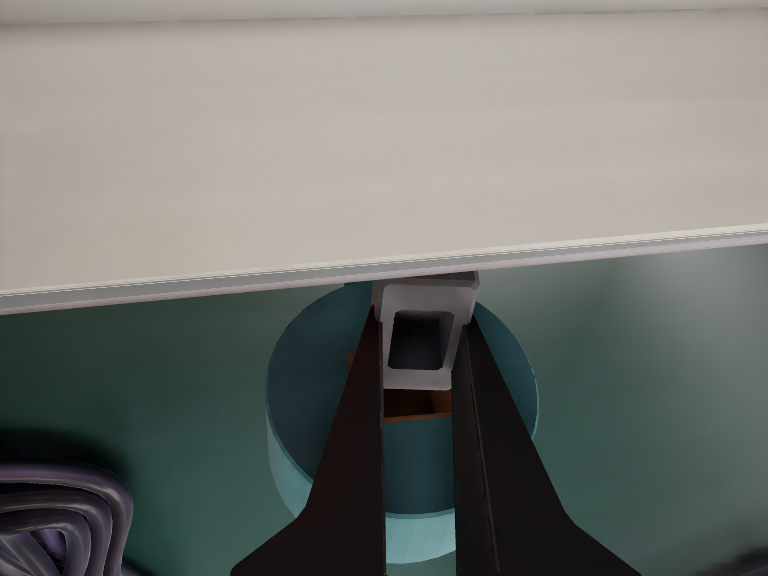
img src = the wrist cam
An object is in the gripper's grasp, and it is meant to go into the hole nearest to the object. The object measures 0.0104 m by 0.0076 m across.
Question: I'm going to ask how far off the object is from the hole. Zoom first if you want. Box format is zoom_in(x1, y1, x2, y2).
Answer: zoom_in(240, 200, 550, 510)
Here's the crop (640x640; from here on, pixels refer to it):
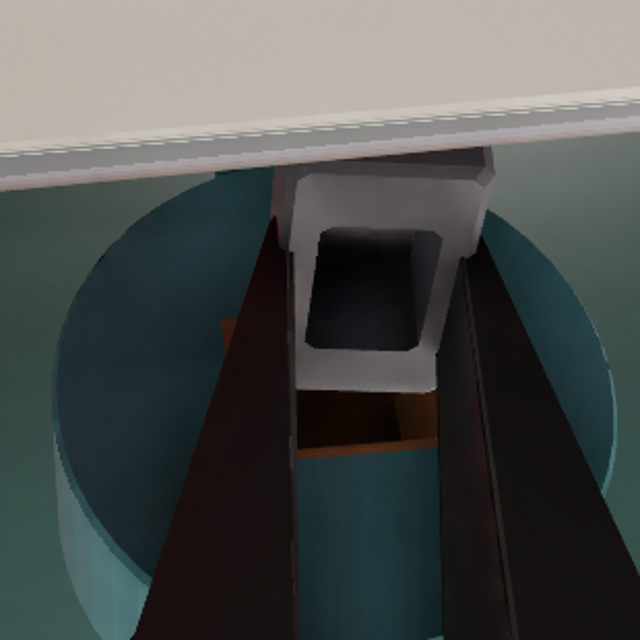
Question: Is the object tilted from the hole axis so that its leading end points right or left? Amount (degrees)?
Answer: 1 degree right
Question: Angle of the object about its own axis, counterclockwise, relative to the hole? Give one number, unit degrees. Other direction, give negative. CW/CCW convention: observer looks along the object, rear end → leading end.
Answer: -7
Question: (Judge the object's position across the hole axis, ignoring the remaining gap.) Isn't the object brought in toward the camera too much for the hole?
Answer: Yes
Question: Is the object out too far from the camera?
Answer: No
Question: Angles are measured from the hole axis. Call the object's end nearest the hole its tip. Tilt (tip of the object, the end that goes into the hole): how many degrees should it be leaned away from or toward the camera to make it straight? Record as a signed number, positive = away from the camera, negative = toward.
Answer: 4°
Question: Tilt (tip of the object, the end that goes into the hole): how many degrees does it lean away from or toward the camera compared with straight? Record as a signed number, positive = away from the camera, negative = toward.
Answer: -4°
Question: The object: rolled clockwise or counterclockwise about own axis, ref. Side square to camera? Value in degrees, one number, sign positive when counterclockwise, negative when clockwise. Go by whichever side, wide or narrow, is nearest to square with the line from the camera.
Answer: 10
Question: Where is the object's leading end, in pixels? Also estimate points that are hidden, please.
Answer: (349, 342)
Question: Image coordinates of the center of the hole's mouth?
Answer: (337, 380)
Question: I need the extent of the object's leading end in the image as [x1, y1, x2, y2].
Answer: [261, 288, 441, 398]
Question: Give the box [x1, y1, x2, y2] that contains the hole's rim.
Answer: [235, 313, 443, 453]
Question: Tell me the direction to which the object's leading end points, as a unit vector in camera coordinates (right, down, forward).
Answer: [-0.08, 0.66, 0.75]
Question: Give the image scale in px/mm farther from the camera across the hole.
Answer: 13.6
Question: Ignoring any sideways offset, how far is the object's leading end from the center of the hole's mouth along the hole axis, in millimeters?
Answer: 7.7 mm
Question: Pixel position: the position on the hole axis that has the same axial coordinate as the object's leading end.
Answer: (351, 315)
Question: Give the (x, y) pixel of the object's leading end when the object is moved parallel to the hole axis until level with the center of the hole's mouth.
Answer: (336, 407)
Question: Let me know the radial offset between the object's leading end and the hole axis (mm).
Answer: 1.9
